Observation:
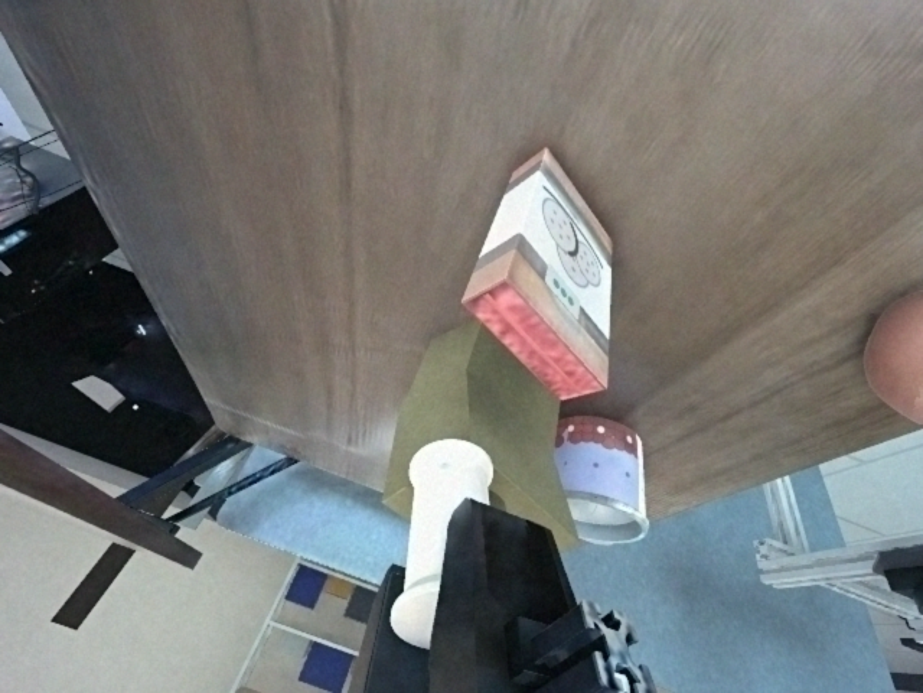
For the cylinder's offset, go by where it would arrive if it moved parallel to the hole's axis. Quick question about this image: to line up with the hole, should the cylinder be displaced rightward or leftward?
It should be displaced rightward.
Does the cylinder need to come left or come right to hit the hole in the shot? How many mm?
Right, 6.4 mm
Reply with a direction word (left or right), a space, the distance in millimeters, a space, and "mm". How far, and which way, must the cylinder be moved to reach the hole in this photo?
right 6.4 mm
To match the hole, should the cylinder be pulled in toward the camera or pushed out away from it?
Pushed out
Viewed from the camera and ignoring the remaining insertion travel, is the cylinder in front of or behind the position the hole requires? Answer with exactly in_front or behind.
in_front
